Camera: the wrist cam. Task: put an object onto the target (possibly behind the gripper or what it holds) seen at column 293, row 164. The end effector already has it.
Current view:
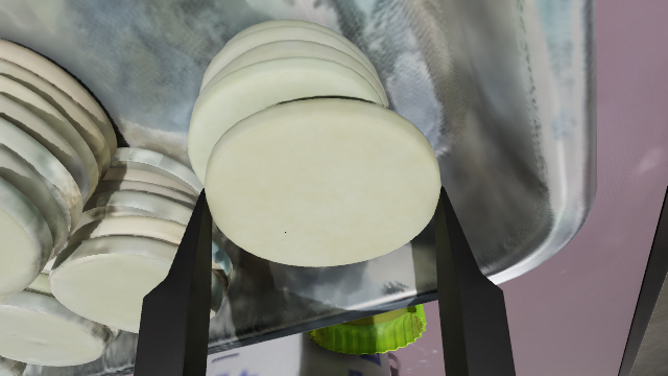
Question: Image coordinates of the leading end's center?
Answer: [323, 187]

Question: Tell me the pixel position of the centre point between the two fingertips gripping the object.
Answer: [323, 176]

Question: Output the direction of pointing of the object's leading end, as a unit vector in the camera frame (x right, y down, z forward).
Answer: [-0.03, -0.71, 0.70]

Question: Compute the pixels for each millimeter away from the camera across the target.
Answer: 2.1

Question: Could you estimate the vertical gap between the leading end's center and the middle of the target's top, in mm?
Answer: 11.3

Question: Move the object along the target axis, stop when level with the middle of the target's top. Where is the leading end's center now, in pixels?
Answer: [323, 165]

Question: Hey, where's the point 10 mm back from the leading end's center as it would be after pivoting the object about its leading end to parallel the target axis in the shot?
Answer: [323, 209]

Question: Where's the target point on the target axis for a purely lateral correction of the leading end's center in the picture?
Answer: [291, 186]
